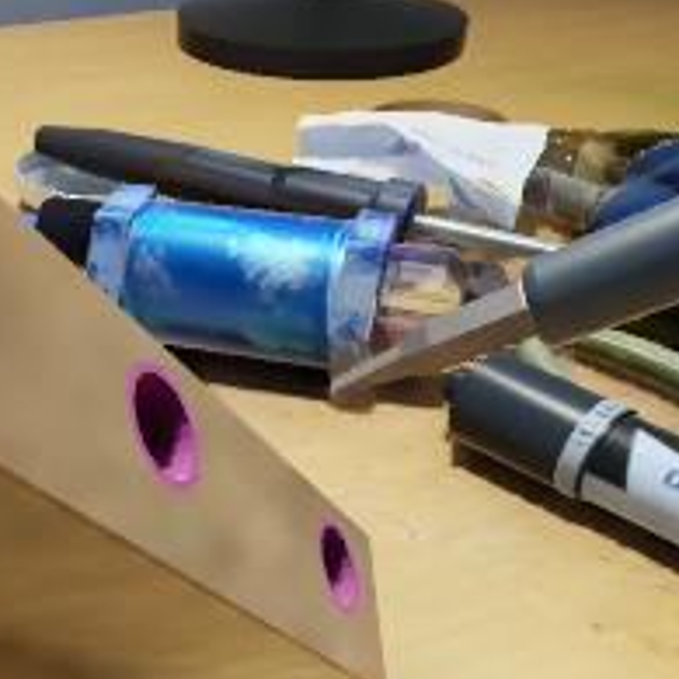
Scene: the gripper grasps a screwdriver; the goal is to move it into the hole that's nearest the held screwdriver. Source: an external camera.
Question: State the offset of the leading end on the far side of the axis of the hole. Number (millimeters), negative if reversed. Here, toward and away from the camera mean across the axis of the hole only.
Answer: 9.7
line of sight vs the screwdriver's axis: 74°
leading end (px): [331, 388]
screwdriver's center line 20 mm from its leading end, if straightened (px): [569, 305]
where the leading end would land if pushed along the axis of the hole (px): [215, 428]
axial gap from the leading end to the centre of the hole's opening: 11.7 mm
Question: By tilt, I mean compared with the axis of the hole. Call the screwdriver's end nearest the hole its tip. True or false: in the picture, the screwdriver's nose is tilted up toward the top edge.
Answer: False
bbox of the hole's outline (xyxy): [133, 371, 194, 480]
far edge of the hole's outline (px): [188, 418]
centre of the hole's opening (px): [165, 425]
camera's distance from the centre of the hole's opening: 8.2 cm
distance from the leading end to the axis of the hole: 9.9 mm
